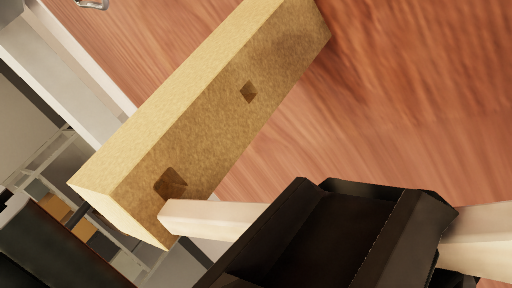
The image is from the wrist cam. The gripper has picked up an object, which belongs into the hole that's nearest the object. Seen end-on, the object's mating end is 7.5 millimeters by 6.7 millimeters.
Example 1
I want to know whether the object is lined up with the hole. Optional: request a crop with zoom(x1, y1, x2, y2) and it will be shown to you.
zoom(70, 98, 260, 288)
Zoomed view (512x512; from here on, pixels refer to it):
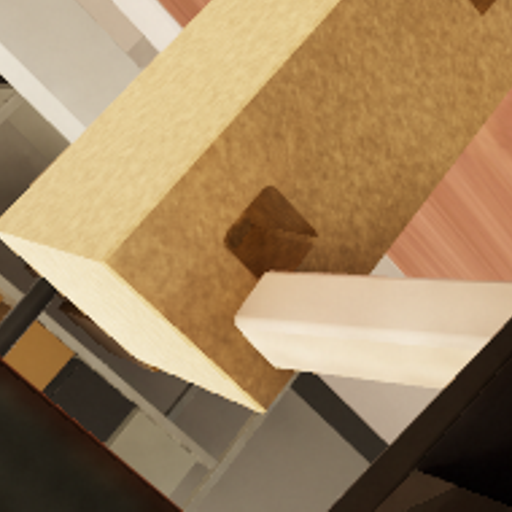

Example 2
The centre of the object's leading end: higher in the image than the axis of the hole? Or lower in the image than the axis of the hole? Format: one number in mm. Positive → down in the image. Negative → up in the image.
7.4

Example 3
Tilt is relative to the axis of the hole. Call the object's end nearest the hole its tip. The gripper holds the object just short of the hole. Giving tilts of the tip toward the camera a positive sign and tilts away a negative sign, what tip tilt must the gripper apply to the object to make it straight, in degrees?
-7°

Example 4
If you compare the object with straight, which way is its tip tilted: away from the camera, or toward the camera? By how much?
Toward the camera, 7 degrees

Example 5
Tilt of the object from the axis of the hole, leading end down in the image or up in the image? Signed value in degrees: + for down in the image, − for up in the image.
7

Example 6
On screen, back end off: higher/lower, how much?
Higher, 7°

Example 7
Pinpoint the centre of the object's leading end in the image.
(268, 318)

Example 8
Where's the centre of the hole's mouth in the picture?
(271, 238)

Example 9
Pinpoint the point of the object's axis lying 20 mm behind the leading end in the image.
(419, 334)

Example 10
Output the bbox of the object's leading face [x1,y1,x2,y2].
[225, 266, 308, 370]

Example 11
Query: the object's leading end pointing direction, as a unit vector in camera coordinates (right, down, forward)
[-0.77, 0.04, 0.64]

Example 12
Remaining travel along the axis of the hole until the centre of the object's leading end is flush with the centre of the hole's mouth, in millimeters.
2.1 mm

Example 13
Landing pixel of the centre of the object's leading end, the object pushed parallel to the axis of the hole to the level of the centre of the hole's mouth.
(257, 315)
